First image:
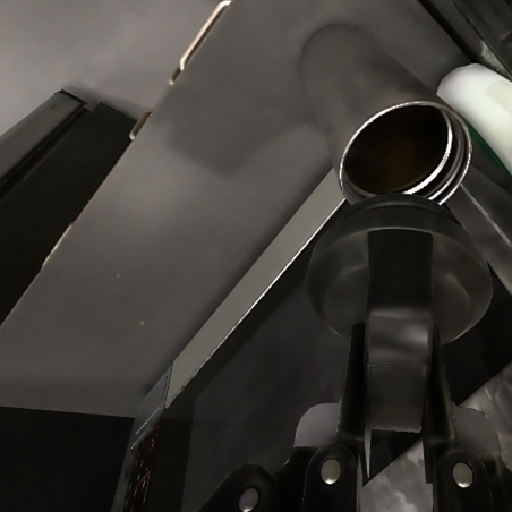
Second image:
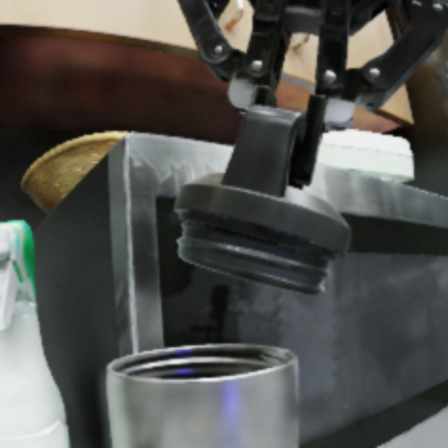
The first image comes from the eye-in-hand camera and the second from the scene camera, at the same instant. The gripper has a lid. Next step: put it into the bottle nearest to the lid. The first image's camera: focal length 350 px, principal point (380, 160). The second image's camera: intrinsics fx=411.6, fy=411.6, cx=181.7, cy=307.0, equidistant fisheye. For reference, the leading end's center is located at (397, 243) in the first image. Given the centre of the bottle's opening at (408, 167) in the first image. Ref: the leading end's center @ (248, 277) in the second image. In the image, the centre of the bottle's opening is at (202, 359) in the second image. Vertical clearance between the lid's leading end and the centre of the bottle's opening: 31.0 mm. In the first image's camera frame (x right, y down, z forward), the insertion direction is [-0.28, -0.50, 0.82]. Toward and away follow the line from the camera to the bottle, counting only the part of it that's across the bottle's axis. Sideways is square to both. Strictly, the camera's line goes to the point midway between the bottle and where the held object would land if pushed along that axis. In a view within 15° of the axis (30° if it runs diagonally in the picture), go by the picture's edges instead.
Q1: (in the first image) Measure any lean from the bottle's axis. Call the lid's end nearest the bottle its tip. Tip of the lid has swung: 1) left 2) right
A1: 2
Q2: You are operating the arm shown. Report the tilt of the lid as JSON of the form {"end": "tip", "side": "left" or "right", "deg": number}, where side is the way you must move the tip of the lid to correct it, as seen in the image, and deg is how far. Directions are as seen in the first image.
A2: {"end": "tip", "side": "left", "deg": 18}
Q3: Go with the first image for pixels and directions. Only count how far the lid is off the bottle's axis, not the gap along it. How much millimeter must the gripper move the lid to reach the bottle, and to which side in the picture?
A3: 23 mm to the right
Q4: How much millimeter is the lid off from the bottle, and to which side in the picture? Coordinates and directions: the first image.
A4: 23 mm to the left
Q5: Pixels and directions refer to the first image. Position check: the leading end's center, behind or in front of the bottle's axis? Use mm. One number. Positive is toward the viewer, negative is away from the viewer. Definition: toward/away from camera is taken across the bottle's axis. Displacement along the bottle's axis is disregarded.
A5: -12
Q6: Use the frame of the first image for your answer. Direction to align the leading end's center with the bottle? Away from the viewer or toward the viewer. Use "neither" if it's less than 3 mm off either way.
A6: toward
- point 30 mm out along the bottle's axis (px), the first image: (431, 201)
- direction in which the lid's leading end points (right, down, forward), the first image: [0.05, -0.52, 0.85]
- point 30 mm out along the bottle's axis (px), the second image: (197, 282)
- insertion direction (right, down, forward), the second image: [0.06, 1.00, 0.04]
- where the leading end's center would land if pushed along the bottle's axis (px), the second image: (252, 349)
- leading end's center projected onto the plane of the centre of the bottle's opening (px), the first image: (379, 204)
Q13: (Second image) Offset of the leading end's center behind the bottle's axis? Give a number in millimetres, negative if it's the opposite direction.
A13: 17
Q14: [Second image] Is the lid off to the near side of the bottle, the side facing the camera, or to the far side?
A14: far
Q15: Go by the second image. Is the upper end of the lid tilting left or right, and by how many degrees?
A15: Right, 19 degrees
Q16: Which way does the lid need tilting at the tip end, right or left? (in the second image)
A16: Right
